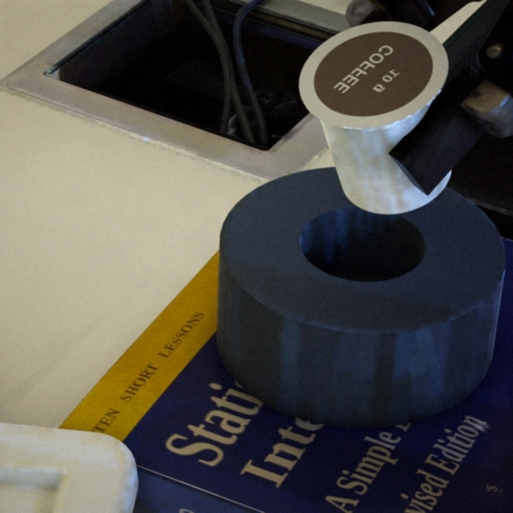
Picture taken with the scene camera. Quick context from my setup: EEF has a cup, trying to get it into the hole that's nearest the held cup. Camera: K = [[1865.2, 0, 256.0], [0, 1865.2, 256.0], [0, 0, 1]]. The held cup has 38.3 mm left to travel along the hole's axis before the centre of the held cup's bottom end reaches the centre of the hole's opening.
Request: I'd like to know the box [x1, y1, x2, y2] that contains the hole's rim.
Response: [299, 207, 426, 281]
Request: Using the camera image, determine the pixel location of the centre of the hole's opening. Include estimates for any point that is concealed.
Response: [362, 243]
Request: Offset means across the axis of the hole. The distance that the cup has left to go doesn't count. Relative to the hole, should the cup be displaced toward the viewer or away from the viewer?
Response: Away from the viewer
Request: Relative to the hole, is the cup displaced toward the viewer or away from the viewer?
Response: Toward the viewer
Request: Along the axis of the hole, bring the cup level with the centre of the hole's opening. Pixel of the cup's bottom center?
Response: [387, 266]
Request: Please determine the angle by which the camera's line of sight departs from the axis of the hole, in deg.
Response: 55°
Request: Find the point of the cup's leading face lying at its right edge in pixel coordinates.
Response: [452, 170]
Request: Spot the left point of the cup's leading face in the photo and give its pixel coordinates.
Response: [341, 177]
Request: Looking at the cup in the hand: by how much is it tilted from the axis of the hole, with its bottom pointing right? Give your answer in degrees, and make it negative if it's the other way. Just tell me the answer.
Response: 13
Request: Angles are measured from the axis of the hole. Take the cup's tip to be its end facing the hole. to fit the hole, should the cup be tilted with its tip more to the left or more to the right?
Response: left
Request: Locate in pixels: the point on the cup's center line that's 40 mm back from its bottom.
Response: [376, 88]
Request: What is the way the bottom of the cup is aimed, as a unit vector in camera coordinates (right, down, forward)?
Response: [0.21, 0.65, 0.73]
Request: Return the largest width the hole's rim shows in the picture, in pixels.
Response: 127 px
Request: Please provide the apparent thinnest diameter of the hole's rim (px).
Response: 74 px
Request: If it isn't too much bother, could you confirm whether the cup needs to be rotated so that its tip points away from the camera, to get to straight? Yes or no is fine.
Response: No
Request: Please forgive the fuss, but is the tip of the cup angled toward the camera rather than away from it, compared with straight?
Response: No
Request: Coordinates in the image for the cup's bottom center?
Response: [396, 174]
